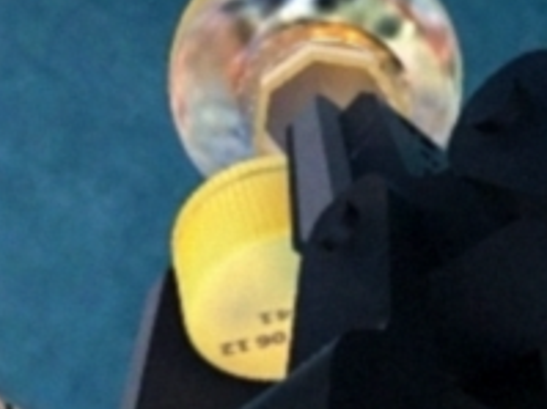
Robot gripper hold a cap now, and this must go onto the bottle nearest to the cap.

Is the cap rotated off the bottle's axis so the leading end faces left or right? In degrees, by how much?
Left, 10 deg
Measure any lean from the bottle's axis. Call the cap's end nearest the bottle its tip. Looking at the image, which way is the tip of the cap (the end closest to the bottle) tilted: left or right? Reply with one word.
left
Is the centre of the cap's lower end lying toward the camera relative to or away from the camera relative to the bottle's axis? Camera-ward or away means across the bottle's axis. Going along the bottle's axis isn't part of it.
Away
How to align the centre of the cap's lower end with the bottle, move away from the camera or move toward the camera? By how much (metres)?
Toward, 0.0148 m
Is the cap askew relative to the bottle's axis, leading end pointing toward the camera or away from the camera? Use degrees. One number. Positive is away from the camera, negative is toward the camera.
-20
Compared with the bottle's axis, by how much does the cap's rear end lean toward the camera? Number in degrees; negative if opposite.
-20
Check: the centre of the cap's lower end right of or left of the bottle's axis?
Left
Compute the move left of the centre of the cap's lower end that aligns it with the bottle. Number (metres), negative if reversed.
-0.0105
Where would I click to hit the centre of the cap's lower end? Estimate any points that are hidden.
(271, 237)
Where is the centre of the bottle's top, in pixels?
(331, 128)
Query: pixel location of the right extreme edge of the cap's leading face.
(367, 219)
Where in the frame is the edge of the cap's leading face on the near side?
(269, 154)
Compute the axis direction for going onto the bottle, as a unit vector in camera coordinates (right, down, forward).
[-0.01, -0.38, 0.93]
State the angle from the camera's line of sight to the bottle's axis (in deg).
13 deg
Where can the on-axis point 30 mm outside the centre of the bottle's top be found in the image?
(346, 183)
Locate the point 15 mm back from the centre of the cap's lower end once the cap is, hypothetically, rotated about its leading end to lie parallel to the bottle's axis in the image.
(269, 278)
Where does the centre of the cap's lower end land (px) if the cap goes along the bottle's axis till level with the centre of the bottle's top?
(272, 221)
